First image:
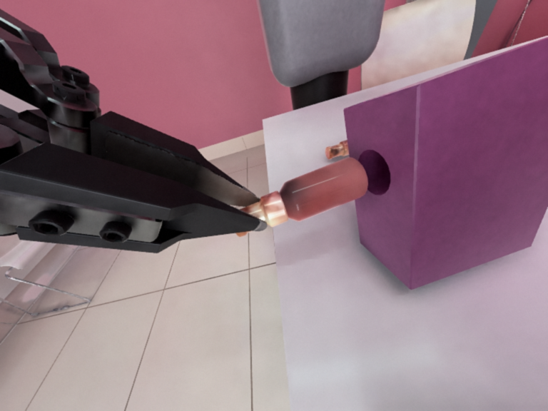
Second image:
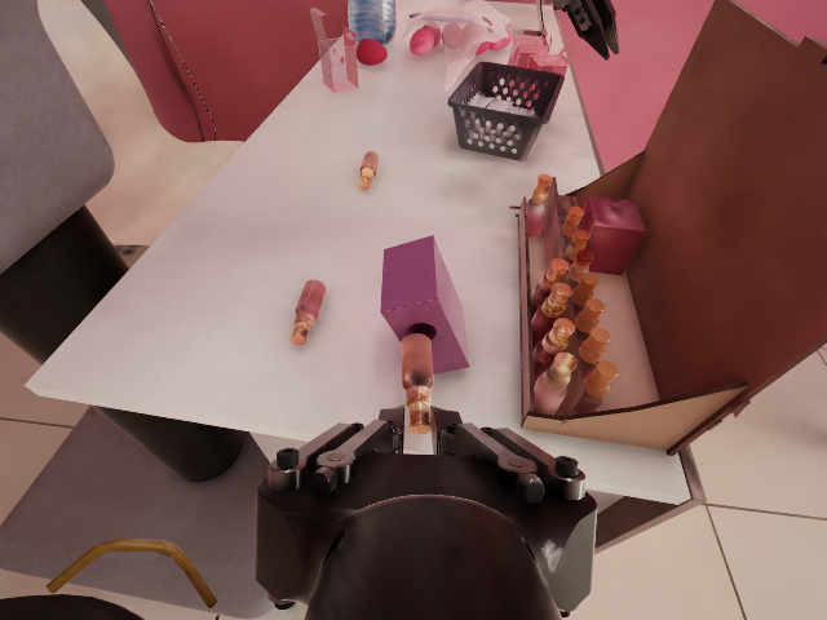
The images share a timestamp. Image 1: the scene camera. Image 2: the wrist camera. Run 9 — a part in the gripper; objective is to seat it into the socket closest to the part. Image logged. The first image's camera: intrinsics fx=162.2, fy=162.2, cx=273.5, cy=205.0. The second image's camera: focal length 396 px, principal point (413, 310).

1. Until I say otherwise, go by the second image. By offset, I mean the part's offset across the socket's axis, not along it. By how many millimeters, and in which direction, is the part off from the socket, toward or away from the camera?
1.7 mm away from the camera
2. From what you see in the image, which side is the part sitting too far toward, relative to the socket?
The left
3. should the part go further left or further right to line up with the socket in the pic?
further right
